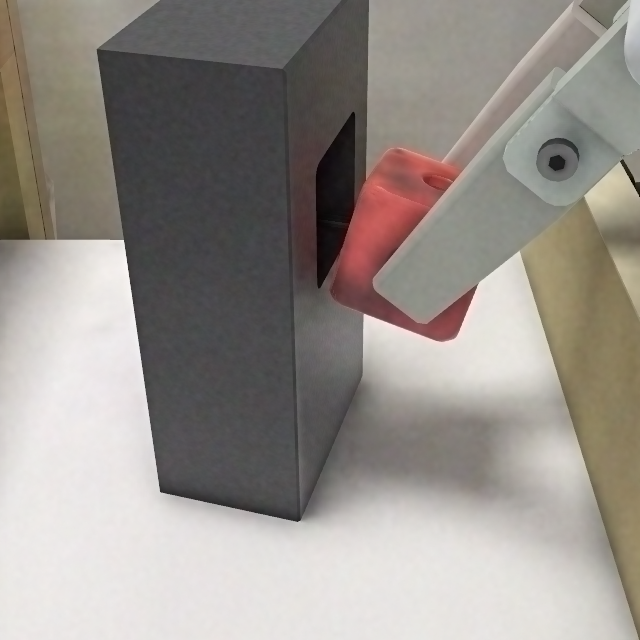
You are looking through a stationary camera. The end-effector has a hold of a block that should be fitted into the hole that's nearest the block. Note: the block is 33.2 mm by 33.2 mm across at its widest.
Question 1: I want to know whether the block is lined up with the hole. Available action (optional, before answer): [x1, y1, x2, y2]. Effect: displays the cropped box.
[110, 0, 480, 370]
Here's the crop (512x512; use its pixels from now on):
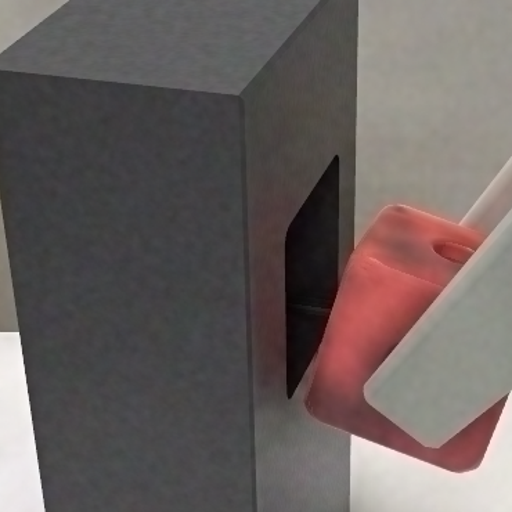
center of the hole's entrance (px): x=313, y=275
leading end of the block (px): x=341, y=303
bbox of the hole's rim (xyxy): [284, 148, 339, 406]
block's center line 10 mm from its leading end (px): x=394, y=323
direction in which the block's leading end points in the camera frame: [-0.93, -0.35, 0.09]
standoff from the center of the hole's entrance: 5.5 mm
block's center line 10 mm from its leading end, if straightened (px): x=396, y=311
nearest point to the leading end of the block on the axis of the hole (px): x=343, y=279
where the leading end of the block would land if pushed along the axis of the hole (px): x=312, y=299
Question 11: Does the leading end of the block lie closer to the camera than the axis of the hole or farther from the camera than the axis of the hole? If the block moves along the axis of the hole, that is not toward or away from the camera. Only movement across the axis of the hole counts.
farther
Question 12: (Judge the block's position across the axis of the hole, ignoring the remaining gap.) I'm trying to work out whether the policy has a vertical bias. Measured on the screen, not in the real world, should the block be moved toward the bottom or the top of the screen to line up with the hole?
Top
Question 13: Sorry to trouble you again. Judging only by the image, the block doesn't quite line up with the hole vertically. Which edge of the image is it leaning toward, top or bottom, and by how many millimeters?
Bottom, 4.3 mm
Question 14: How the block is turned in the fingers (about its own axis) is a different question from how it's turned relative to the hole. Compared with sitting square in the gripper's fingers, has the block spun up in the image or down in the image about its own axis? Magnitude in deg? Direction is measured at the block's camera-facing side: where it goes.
8° up
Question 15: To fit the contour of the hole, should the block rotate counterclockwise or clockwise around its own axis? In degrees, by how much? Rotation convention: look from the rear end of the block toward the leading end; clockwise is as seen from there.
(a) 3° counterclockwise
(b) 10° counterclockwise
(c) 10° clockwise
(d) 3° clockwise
b
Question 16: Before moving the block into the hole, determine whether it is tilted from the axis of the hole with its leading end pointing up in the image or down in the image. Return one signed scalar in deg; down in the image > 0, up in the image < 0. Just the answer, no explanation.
-12
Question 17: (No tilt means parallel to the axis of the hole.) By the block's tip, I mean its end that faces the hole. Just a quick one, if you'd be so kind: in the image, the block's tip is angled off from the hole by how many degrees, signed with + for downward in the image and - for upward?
-12°
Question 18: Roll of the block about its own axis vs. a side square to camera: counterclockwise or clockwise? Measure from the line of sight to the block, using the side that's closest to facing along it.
counterclockwise
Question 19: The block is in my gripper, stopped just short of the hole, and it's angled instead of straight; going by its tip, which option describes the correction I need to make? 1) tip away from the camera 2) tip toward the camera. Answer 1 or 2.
1
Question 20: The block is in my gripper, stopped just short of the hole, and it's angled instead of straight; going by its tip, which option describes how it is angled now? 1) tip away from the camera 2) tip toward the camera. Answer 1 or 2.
2
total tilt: 14°
